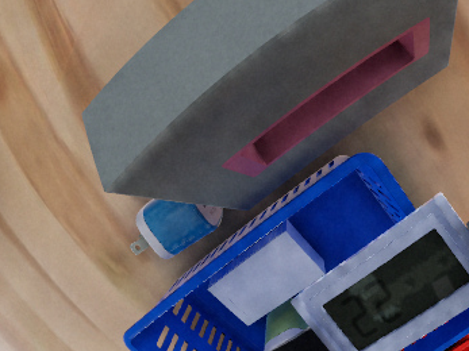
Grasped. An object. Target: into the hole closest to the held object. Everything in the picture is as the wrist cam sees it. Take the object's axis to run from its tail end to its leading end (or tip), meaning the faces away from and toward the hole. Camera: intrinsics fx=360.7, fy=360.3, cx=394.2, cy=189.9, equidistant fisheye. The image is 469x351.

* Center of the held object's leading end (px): (364, 247)
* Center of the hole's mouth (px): (332, 100)
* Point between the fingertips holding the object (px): (397, 284)
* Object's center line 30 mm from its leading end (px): (421, 321)
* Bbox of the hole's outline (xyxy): [238, 29, 414, 166]
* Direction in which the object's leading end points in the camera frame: [-0.59, -0.81, 0.03]
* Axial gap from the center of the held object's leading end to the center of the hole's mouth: 42.6 mm
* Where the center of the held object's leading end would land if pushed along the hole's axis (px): (292, 141)

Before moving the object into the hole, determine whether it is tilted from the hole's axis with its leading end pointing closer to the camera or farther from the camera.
Closer

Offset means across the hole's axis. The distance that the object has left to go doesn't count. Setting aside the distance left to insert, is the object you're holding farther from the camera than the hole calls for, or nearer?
Farther

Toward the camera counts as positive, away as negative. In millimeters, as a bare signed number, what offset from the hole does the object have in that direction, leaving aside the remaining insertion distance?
-8.7

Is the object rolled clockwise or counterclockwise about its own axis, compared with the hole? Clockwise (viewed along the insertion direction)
Counterclockwise
